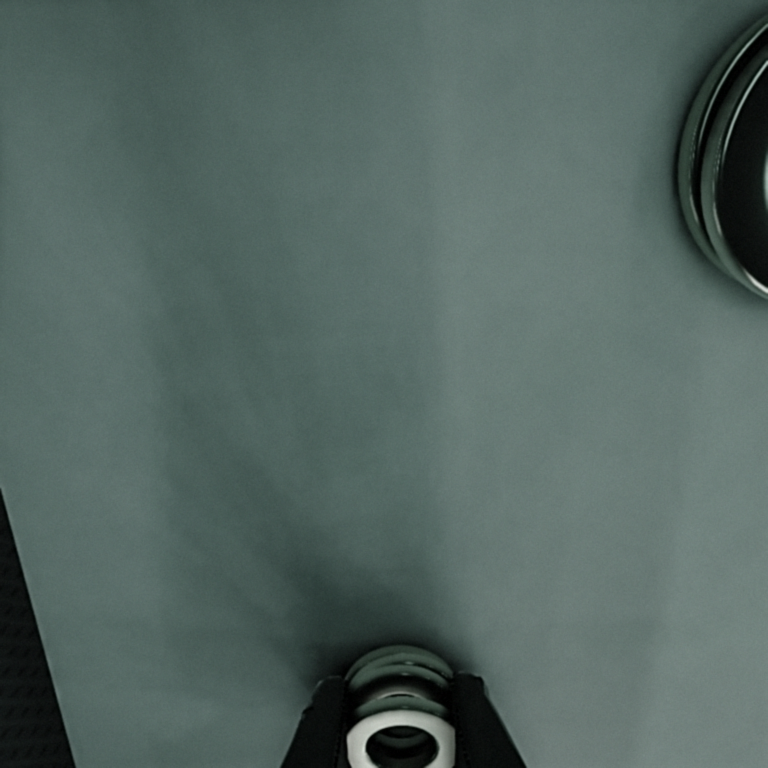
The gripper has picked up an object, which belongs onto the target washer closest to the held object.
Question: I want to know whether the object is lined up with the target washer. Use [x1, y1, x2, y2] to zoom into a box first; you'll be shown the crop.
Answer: [290, 508, 550, 768]
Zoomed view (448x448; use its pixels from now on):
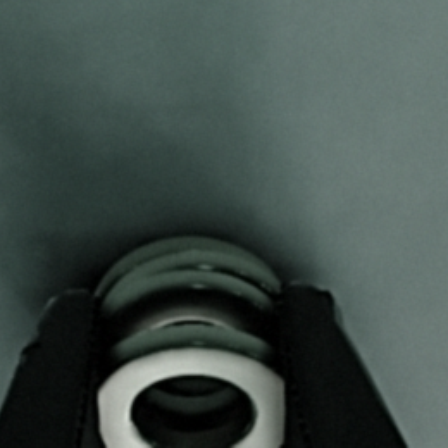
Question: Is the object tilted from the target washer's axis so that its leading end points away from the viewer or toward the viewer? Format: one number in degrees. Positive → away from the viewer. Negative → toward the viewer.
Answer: -8.5
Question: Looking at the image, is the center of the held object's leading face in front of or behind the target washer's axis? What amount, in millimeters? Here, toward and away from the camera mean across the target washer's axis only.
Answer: behind, 0.5 mm
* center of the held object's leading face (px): (191, 393)
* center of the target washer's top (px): (191, 370)
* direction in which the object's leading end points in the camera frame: [0.00, -0.43, 0.90]
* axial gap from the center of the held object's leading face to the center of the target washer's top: 2.0 mm
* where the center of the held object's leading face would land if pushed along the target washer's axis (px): (190, 374)
